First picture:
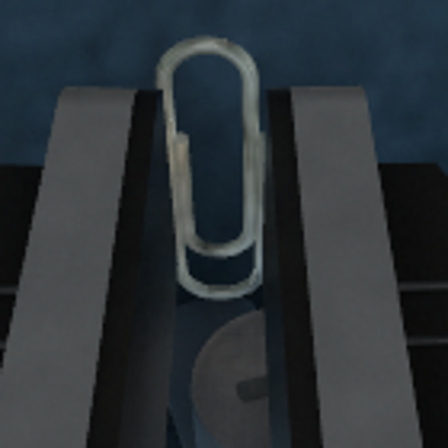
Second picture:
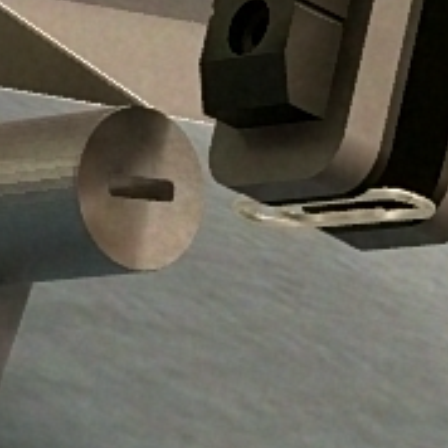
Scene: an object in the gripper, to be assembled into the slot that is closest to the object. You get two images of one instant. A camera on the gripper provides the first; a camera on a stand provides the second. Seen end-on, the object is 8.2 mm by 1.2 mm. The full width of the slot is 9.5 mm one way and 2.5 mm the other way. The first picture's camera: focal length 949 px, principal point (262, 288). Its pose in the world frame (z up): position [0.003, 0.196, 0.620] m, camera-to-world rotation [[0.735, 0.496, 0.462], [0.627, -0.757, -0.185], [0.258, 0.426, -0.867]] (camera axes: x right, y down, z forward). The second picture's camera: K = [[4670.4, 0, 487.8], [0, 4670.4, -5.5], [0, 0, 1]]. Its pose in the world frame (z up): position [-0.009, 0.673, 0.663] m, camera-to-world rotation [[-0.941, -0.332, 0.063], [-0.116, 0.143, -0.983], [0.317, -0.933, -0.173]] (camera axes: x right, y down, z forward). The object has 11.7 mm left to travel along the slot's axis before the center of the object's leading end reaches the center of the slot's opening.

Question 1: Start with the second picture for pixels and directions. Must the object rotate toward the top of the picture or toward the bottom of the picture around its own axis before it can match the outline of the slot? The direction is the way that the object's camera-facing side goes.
down
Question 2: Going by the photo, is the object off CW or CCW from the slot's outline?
It's off 15° CW.
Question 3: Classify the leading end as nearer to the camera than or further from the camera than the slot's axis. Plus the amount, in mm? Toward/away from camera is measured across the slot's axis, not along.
4.3 mm further
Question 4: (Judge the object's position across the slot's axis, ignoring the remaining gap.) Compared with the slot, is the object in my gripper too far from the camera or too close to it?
It's too far from the camera.
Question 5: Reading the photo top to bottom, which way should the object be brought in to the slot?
Toward the top
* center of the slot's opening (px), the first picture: (283, 381)
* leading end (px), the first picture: (221, 296)
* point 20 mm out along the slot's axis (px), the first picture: (287, 255)
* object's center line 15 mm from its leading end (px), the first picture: (217, 180)
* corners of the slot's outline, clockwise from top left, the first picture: (233, 383), (324, 359), (332, 379), (240, 404)
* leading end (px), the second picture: (244, 215)
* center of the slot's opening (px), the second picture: (141, 188)
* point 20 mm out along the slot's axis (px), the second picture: (261, 174)
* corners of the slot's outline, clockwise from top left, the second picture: (108, 173), (174, 180), (174, 203), (108, 195)
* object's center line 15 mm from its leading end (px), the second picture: (335, 207)
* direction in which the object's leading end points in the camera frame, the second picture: [-0.69, 0.09, 0.72]
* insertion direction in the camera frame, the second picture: [-0.70, 0.10, 0.71]
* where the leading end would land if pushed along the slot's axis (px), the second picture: (175, 222)
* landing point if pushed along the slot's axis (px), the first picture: (225, 365)
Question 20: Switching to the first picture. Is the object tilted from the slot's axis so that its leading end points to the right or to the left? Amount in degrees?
1 degree left
